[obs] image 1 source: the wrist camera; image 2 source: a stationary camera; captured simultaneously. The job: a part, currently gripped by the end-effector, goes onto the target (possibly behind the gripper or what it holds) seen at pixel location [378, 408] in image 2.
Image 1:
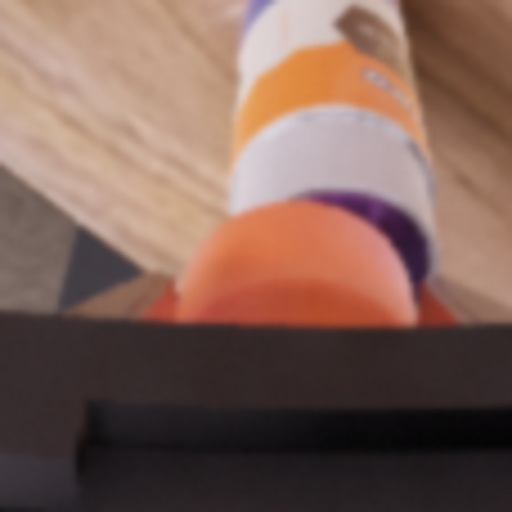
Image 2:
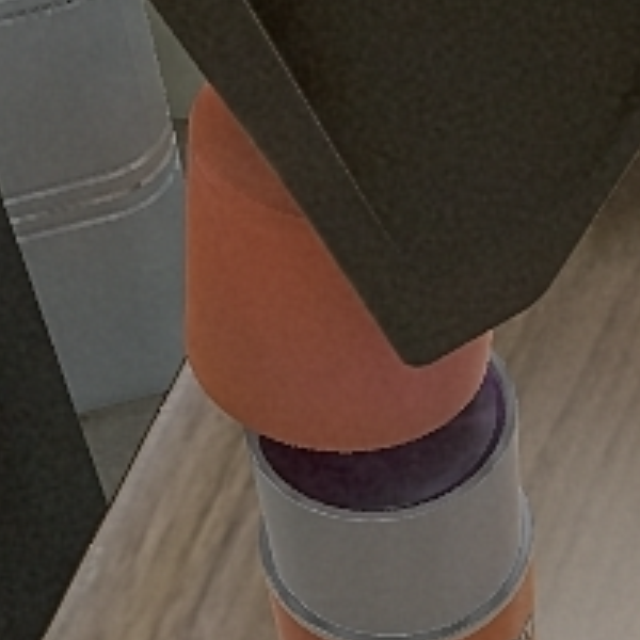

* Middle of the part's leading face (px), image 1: (294, 304)
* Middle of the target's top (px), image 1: (337, 271)
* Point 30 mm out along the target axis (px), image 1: (346, 419)
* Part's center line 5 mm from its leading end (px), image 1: (294, 321)
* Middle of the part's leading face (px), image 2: (336, 339)
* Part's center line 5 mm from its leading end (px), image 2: (339, 298)
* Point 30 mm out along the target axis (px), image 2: (346, 161)
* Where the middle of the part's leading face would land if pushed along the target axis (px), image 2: (341, 375)
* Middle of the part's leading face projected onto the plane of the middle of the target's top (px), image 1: (294, 282)
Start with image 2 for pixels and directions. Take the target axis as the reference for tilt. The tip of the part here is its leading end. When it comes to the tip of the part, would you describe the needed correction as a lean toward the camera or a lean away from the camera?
Away
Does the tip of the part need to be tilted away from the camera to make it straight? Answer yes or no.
yes
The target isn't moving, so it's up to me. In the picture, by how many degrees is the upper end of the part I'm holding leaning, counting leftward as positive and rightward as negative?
-9°
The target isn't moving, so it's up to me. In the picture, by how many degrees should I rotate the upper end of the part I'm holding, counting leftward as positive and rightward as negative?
9°
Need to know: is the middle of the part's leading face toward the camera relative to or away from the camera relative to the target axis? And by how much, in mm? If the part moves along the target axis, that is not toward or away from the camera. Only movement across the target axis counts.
Away, 4.4 mm
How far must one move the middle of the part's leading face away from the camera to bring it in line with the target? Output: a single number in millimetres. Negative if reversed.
-4.4
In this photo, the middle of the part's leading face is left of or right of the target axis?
Left
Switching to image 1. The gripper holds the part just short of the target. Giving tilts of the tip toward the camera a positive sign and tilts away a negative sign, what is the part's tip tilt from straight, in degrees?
-10°
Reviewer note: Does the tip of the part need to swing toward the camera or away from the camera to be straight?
The tip needs to swing 10° toward the camera.
